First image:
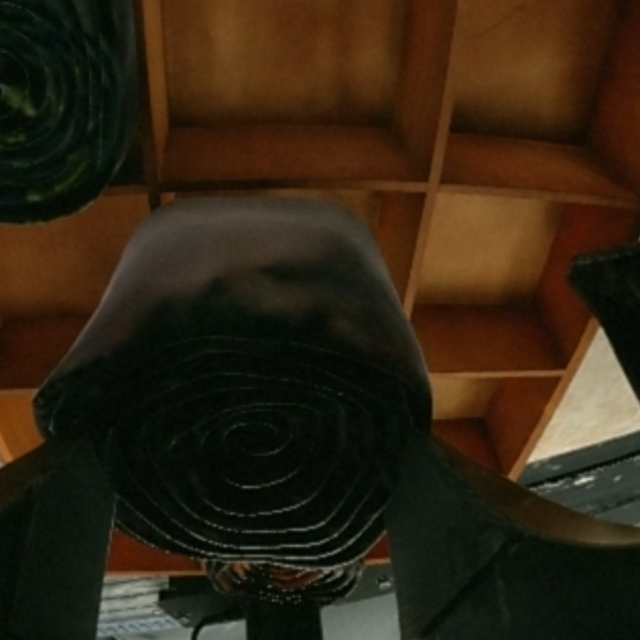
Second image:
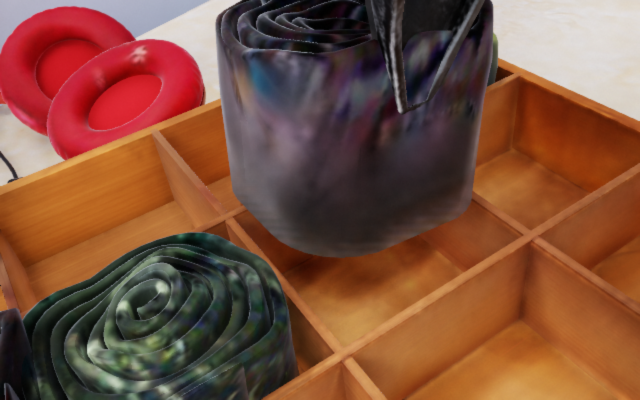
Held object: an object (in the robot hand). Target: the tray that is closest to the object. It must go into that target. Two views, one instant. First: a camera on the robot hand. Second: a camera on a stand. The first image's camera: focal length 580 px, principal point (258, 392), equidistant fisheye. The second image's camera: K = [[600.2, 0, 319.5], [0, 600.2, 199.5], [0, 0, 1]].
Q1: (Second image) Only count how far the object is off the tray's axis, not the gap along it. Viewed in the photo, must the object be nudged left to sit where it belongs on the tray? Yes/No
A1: No

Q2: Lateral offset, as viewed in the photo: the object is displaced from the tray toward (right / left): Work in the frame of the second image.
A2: Left

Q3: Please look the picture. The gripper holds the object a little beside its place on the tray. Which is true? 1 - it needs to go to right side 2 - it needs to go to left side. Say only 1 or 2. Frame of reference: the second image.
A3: 1

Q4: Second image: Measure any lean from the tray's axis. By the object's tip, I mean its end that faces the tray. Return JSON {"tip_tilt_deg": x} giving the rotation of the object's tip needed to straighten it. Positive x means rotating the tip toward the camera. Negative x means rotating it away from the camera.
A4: {"tip_tilt_deg": -7}

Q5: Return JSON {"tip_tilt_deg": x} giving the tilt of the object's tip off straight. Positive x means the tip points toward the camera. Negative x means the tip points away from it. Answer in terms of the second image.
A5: {"tip_tilt_deg": 7}

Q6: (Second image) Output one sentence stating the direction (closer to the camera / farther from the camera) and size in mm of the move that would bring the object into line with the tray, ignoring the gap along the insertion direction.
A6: Move it 12.4 mm closer to the camera.

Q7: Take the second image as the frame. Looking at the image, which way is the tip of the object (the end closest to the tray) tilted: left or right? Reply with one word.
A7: left

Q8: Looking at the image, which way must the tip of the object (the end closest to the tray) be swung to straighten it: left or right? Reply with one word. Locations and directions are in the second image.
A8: right

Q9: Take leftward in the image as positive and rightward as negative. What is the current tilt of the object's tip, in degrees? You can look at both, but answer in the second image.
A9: 4°
